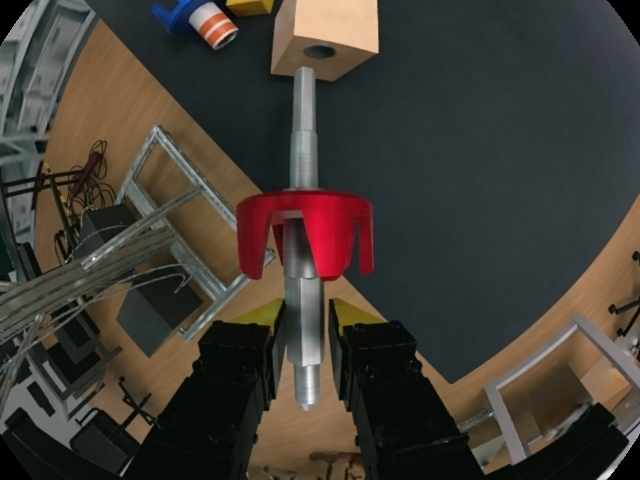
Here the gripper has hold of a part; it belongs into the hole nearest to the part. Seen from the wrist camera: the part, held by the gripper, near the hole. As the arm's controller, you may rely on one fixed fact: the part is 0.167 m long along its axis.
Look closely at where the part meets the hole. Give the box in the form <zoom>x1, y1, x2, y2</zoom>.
<zoom>240, 20, 370, 150</zoom>
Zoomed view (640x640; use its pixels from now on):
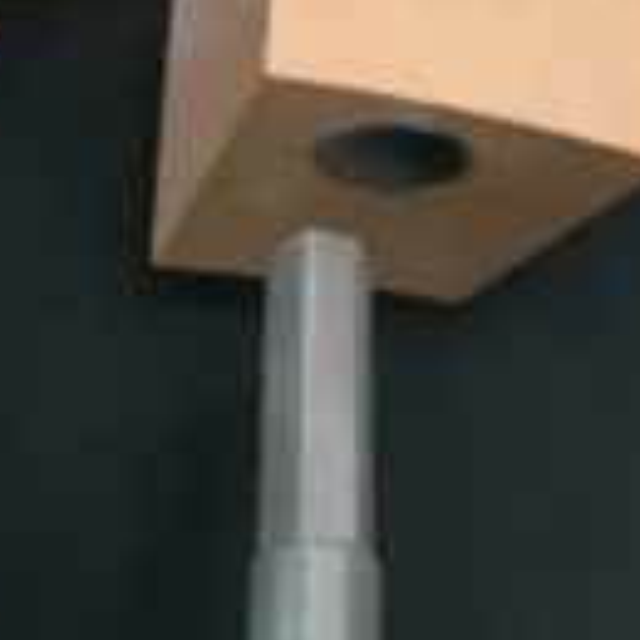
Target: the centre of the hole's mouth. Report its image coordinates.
(394, 158)
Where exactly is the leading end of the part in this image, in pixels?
(319, 255)
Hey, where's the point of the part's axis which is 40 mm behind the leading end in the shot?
(315, 588)
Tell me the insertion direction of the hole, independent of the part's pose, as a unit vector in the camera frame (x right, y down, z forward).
[0.03, -0.96, -0.27]
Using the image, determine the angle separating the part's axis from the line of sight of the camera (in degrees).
51.2°
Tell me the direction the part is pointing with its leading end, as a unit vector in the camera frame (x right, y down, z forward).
[-0.01, -1.00, 0.02]
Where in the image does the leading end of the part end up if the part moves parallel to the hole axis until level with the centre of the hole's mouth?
(324, 158)
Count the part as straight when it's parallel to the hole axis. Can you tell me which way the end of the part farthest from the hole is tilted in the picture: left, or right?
Right
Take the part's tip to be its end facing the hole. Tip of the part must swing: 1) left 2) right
2
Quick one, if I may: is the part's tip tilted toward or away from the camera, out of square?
Away
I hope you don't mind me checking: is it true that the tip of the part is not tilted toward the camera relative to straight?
Yes
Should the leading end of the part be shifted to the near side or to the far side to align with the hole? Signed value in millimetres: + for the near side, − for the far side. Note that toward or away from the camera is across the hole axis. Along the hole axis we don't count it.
1
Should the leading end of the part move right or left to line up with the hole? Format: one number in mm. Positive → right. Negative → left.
7
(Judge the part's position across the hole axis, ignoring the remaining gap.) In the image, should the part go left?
No
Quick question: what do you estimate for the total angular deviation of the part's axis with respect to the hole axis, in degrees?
17.5°
